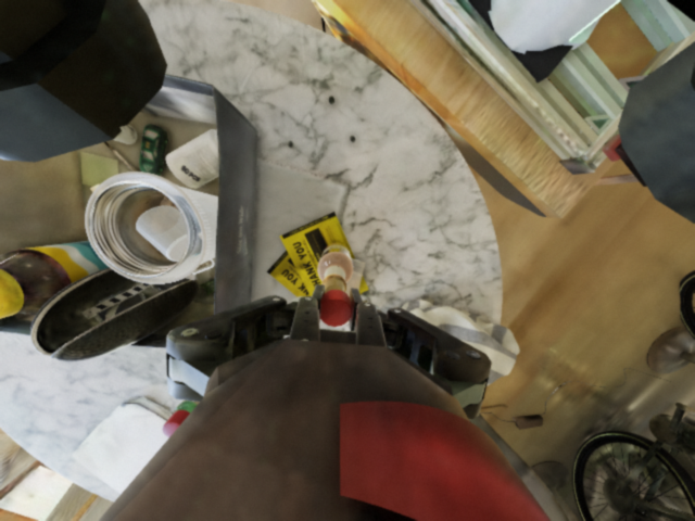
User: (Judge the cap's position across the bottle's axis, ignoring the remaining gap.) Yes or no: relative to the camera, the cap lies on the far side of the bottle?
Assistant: No
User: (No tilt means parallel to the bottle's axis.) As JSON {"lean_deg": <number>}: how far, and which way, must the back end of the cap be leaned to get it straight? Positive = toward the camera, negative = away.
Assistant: {"lean_deg": 8}
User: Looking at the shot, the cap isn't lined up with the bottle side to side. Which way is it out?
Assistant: Right
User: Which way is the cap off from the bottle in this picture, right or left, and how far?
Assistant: Right, 1.9 mm
